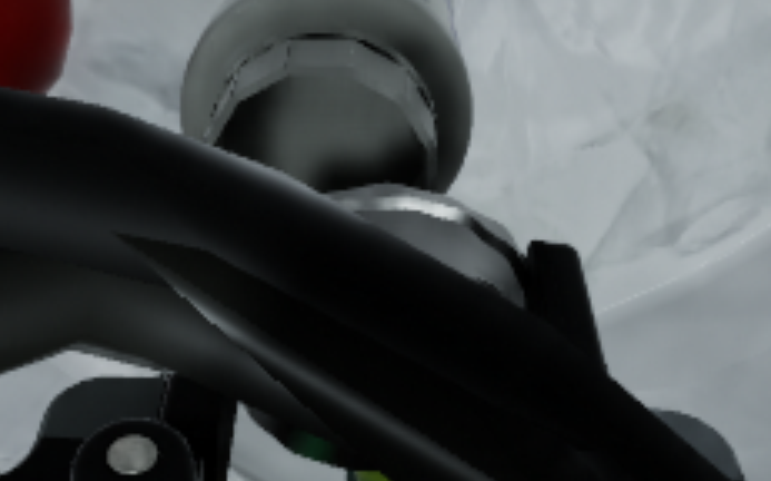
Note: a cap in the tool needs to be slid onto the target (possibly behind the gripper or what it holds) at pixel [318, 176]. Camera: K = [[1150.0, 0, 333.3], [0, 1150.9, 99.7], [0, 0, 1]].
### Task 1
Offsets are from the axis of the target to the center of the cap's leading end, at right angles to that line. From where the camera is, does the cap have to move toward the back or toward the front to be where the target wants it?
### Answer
front

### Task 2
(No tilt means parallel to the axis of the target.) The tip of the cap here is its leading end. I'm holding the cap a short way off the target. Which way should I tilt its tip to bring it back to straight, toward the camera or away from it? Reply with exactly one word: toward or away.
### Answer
away

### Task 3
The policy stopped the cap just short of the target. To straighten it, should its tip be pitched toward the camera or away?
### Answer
Its tip should be pitched away from the camera.

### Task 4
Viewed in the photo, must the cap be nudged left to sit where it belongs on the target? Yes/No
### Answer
Yes

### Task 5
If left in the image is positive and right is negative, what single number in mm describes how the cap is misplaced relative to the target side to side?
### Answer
-10 mm
